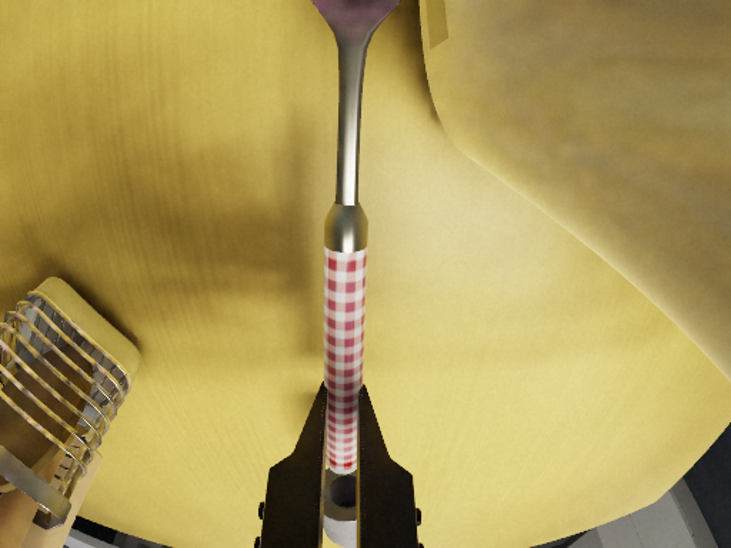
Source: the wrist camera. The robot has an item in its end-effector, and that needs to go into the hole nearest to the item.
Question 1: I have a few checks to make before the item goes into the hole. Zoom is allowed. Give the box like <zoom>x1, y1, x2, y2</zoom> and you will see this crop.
<zoom>240, 360, 420, 540</zoom>
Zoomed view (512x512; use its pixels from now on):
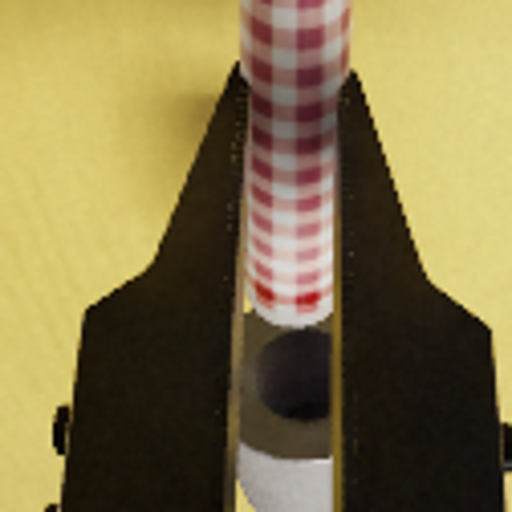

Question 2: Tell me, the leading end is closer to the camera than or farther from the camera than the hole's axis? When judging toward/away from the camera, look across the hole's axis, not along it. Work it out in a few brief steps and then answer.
Leading end at (293, 291), hole at (305, 374)
Gap along the axis ≈ 22.8 mm
Pushed straight in, it lands at (304, 358)
Its miss has a component of 15.7 px farther from the camera
Scale that way ≈ 5.25 px/mm
Offset = 15.7 / 5.25 = 3.0 mm
Answer: farther

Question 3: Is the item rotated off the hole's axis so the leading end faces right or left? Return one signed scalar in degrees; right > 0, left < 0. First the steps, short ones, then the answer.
Leading end at (293, 291)
50 mm back along its center line: (295, 64)
If it were straight, that would be at (262, 63)
The difference has a component of 33.0 px right
At about 9.05 px/mm, that's 33.0 / 9.05 = 3.6 mm
Its rear end leans asin(3.6 / 50) = 4° that way, so its leading end points left
Answer: -4

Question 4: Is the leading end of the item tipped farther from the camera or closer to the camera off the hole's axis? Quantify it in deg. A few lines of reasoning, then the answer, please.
If it were straight, the item would be seen about 31° from end-on
It's seen about 30° from end-on
Its rear end leans 31 - 30 = 1° closer to the camera, so its leading end points farther from the camera
Answer: farther, 1°
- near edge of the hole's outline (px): (313, 420)
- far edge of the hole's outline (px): (298, 329)
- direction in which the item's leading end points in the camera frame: [-0.05, 0.87, 0.49]
